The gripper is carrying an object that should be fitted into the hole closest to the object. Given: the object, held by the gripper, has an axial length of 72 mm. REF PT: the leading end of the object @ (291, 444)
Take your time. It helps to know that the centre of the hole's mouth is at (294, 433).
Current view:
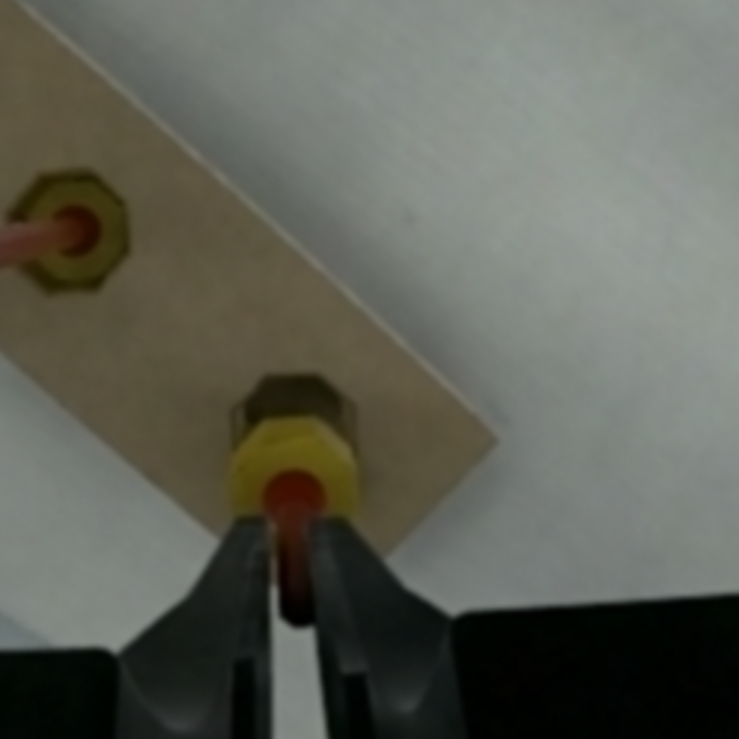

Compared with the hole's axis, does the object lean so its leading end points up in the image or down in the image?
up
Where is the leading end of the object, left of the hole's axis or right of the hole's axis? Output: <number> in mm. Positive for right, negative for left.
-0.8
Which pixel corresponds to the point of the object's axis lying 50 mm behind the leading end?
(296, 547)
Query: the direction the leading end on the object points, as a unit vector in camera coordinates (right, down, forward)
[-0.07, -0.33, 0.94]
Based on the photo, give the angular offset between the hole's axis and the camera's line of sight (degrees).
13°
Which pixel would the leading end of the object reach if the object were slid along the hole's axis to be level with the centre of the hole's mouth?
(290, 430)
